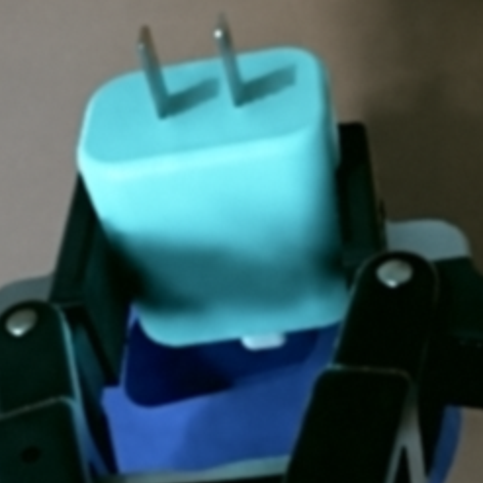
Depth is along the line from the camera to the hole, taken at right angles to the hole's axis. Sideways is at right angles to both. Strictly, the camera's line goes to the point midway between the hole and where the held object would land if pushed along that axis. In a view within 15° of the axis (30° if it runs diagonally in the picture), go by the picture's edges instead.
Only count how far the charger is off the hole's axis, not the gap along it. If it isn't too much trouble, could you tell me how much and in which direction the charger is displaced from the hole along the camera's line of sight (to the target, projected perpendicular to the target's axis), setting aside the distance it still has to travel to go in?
10.5 mm toward the camera
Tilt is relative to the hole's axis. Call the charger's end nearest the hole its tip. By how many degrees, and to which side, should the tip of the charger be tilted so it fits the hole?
10° to the right
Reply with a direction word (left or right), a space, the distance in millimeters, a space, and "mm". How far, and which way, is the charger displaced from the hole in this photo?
right 7.9 mm
